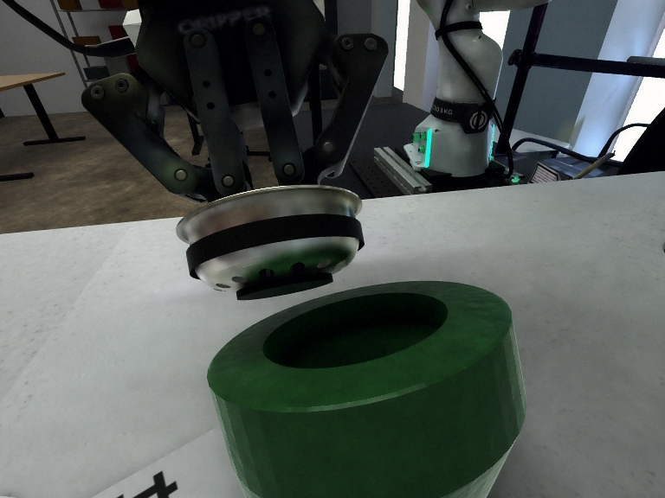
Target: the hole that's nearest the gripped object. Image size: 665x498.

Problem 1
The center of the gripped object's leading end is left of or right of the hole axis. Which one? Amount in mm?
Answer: Left, 25 mm
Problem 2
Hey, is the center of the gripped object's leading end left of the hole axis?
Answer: Yes
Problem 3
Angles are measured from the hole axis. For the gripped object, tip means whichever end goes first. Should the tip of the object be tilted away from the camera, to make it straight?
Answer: Yes
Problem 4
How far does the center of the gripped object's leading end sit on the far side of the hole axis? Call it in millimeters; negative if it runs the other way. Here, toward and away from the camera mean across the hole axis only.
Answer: +9
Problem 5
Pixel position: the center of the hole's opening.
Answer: (353, 322)
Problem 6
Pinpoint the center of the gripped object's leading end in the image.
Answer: (286, 290)
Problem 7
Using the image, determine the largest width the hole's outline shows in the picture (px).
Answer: 188 px
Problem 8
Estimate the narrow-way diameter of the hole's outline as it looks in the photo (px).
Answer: 65 px
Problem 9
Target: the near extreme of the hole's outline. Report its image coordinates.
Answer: (373, 359)
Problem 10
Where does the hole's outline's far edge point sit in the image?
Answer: (341, 300)
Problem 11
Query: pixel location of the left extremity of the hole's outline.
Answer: (263, 345)
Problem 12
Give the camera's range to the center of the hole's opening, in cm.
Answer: 14.6 cm
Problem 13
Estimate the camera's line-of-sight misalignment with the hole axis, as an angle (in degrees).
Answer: 71°
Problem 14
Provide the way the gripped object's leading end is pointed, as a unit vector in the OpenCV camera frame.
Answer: [0.20, 0.96, -0.19]
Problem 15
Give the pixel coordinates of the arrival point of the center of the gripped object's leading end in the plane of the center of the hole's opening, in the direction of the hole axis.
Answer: (296, 329)
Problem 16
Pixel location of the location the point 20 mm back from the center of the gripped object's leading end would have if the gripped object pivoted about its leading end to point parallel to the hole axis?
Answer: (275, 246)
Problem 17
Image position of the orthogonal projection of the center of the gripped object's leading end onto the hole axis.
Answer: (343, 280)
